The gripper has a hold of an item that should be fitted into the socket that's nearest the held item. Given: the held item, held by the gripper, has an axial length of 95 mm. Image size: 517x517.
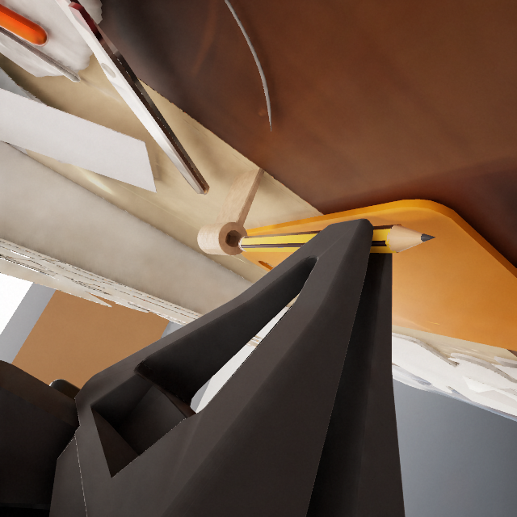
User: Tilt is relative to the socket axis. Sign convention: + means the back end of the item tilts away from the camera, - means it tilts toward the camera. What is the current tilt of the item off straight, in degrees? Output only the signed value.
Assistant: -4
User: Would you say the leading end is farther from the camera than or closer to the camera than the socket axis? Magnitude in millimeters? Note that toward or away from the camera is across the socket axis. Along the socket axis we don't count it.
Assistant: farther, 0.7 mm
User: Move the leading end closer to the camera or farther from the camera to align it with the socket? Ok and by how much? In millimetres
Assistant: closer, 0.7 mm
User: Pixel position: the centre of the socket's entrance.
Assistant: (233, 238)
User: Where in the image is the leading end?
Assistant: (244, 243)
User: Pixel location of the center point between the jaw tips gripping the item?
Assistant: (361, 233)
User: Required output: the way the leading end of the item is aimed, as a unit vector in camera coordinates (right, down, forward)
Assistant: [-0.46, -0.02, 0.89]
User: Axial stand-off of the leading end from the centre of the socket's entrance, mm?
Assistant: 8.6 mm
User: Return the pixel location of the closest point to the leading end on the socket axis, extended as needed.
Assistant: (242, 238)
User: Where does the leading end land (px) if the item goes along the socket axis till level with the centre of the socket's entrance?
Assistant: (234, 243)
